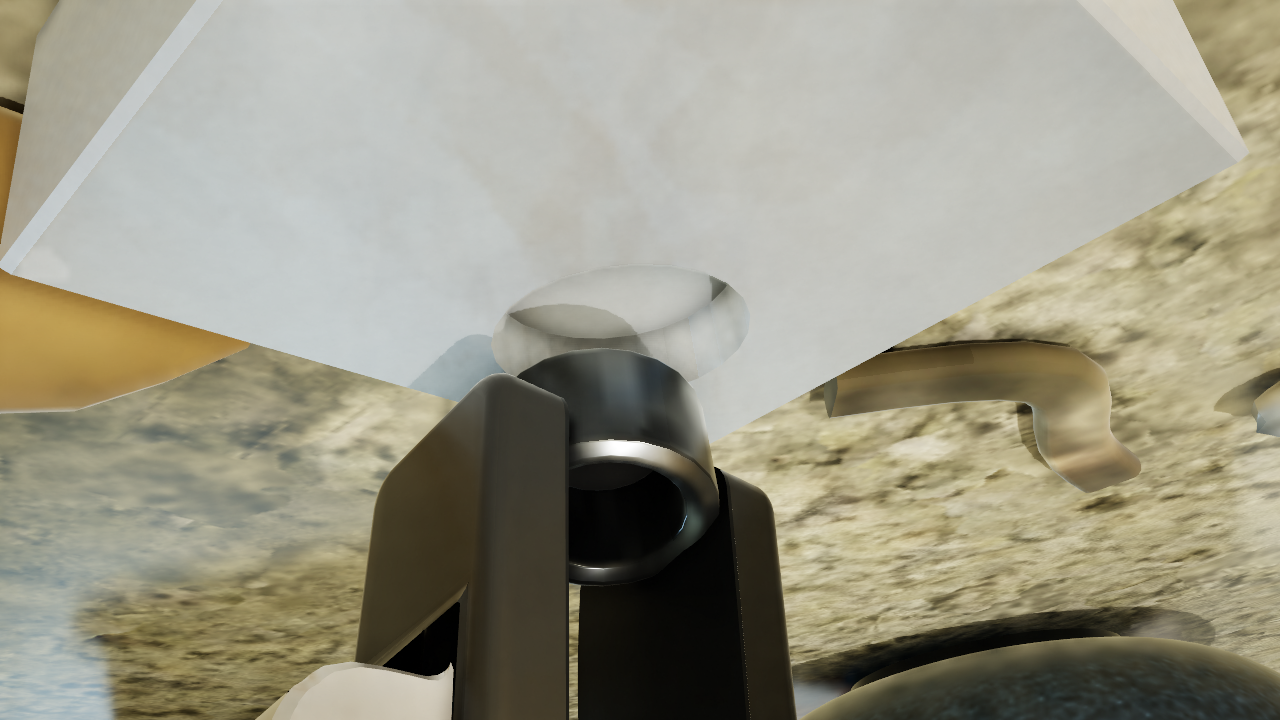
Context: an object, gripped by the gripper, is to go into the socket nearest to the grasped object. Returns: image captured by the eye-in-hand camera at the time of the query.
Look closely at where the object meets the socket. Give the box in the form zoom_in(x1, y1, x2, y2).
zoom_in(290, 90, 910, 710)
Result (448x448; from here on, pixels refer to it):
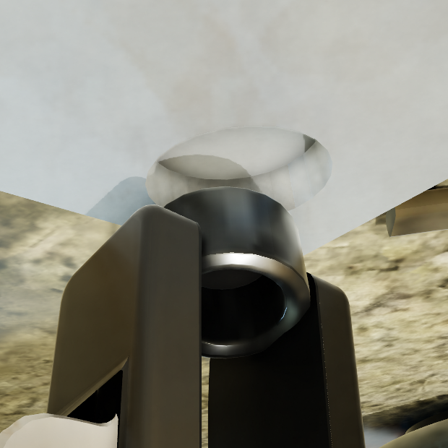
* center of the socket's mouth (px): (240, 179)
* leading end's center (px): (222, 240)
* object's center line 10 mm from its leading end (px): (228, 300)
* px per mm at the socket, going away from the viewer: 4.0
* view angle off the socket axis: 60 degrees
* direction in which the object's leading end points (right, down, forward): [-0.10, -0.68, 0.73]
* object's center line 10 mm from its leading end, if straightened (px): (231, 313)
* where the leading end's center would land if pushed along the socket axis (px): (217, 204)
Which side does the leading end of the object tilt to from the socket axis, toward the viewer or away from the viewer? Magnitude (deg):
away, 18 degrees
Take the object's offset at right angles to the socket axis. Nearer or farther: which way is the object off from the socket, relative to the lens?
Farther
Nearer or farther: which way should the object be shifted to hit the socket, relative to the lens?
Nearer
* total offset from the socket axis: 7 mm
